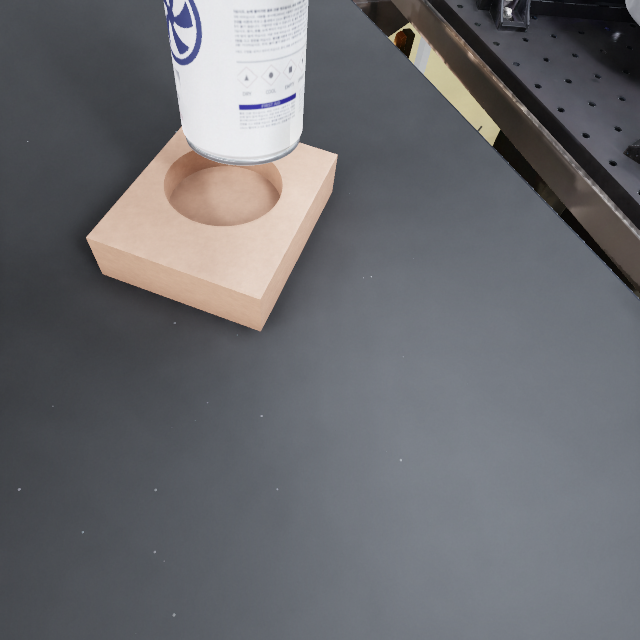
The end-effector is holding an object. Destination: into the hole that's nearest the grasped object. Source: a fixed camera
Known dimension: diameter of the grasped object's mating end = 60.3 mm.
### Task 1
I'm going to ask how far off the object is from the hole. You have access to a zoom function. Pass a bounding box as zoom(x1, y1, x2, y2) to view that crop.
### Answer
zoom(50, 0, 370, 320)
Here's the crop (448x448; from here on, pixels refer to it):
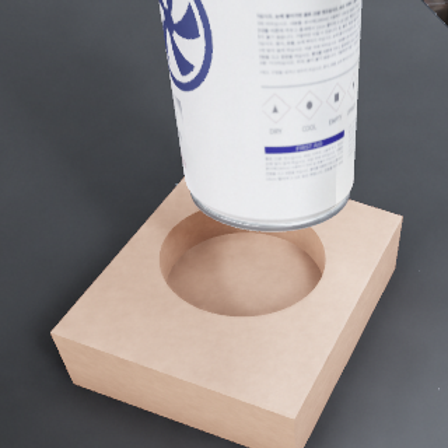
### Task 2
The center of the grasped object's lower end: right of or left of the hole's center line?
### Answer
Right
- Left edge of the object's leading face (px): [190, 190]
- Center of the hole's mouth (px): [243, 255]
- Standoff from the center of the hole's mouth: 29.0 mm
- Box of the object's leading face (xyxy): [190, 152, 350, 233]
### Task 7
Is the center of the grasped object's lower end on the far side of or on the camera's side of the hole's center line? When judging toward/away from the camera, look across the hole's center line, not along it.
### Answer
Far side
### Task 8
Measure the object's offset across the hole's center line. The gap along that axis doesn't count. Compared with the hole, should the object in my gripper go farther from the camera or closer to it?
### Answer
It should go closer to the camera.
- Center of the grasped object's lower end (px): [271, 189]
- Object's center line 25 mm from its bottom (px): [267, 121]
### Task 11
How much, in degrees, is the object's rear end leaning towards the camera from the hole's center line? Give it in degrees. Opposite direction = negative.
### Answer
-9
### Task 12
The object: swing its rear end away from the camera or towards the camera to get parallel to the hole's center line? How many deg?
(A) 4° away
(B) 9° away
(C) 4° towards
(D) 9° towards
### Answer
D
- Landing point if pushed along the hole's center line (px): [273, 250]
